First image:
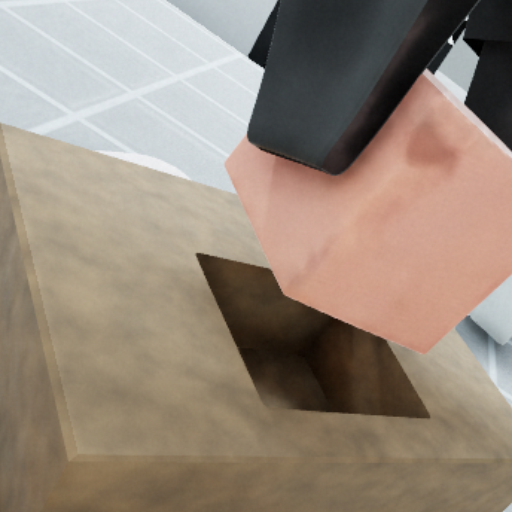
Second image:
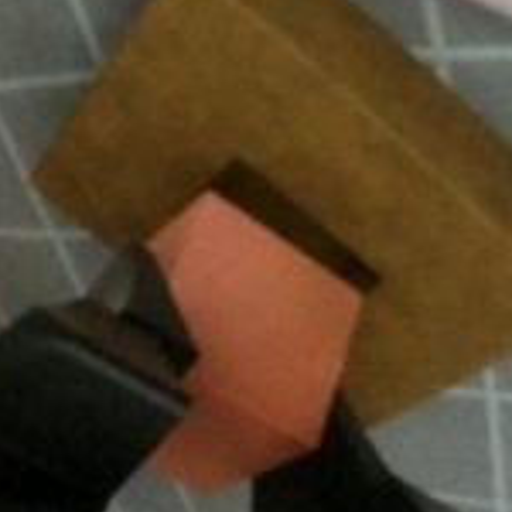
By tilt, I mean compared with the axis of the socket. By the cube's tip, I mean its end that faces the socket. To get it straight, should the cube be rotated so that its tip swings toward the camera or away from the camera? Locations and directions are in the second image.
Away from the camera
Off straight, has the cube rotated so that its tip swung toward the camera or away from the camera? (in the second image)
Toward the camera
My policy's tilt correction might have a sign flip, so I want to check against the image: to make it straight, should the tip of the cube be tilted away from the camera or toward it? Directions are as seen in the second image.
The tip should be tilted away from the camera.
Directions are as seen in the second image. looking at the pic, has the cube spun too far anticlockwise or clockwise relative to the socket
clockwise
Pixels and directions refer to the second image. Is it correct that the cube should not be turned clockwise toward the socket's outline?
Yes
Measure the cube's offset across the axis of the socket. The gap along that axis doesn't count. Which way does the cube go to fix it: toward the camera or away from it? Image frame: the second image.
Away from the camera, 6 mm.
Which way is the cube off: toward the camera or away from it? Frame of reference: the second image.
Toward the camera, 6 mm.
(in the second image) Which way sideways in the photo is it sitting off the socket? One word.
left
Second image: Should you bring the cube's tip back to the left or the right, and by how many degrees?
The right, 9°
